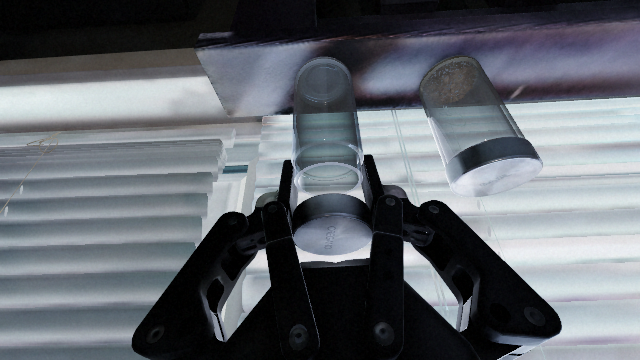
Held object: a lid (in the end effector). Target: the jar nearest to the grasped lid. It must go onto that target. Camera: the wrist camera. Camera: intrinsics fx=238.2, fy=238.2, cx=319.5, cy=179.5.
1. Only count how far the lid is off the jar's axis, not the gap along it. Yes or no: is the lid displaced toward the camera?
No

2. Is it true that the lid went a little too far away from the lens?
Yes

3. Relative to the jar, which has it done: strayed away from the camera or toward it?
away

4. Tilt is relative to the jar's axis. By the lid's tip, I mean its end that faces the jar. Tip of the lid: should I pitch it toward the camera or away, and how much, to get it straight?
Toward, 11°

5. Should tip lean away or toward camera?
toward
